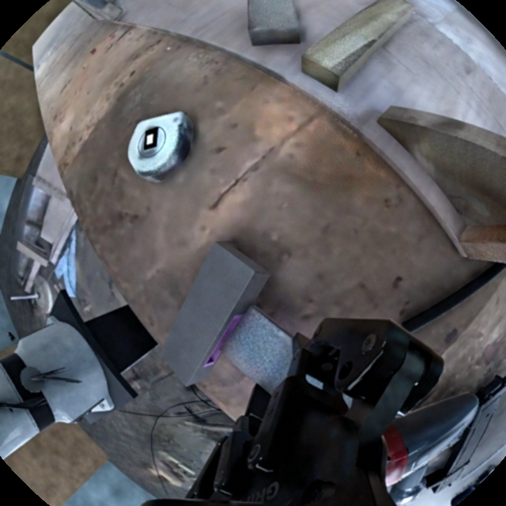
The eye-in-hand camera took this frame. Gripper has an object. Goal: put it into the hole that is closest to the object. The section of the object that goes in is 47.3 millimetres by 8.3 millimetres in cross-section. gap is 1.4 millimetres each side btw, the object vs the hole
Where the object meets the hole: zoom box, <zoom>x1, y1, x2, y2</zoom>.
<zoom>180, 270, 310, 400</zoom>
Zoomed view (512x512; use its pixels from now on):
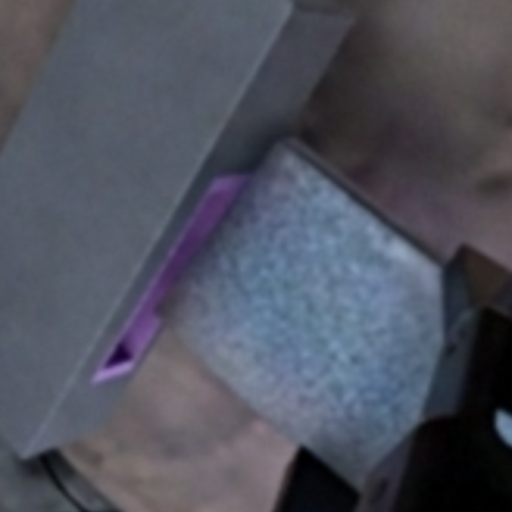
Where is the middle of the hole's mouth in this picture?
(168, 284)
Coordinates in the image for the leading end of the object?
(219, 226)
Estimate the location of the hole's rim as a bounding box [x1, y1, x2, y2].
[100, 187, 241, 371]
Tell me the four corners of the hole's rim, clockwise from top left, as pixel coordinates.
(208, 193), (241, 187), (134, 359), (100, 371)
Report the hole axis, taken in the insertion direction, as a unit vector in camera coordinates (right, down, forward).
[-0.71, -0.49, 0.51]
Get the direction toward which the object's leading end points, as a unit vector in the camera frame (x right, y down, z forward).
[-0.72, -0.49, 0.49]
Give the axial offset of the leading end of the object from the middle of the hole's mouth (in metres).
0.0002
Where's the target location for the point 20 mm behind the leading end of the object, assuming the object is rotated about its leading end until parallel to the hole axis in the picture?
(291, 290)
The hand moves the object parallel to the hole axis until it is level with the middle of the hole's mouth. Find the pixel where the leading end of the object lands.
(219, 225)
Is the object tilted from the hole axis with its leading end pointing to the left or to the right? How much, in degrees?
0.3° left
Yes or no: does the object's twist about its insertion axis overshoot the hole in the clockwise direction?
Yes
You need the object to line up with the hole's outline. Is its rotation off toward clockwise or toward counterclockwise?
It's off toward clockwise.
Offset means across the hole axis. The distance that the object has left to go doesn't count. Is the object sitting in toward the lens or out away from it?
in
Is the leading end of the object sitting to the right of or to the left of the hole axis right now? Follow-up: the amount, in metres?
0.0159 m right
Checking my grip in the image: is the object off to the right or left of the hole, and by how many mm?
Right, 15.9 mm
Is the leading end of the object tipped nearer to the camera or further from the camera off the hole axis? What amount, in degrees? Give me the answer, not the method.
1.1° nearer
